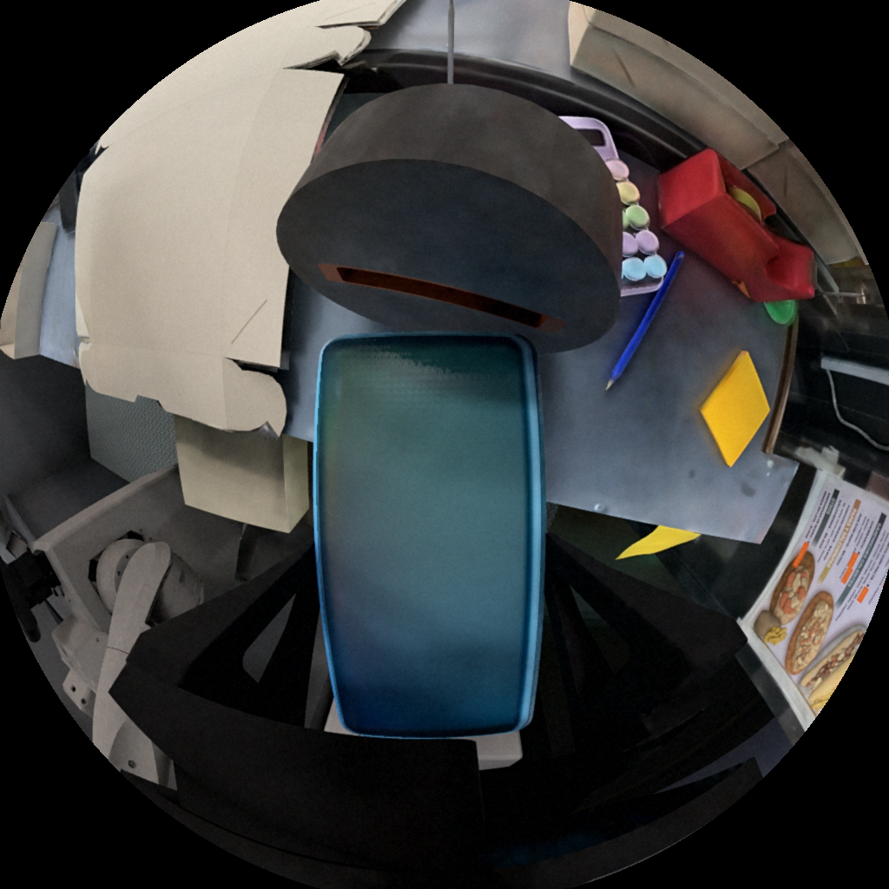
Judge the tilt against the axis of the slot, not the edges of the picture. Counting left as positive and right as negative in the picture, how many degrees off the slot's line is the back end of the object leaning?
-14.1°
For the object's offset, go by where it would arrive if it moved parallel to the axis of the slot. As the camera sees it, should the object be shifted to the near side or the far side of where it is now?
the near side
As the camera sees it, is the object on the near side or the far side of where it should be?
the far side
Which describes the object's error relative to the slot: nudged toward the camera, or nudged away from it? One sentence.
It's nudged away from the camera.
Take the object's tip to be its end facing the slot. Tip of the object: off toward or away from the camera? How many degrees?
Away, 9.2°
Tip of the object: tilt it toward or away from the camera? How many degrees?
Toward, 9.2°
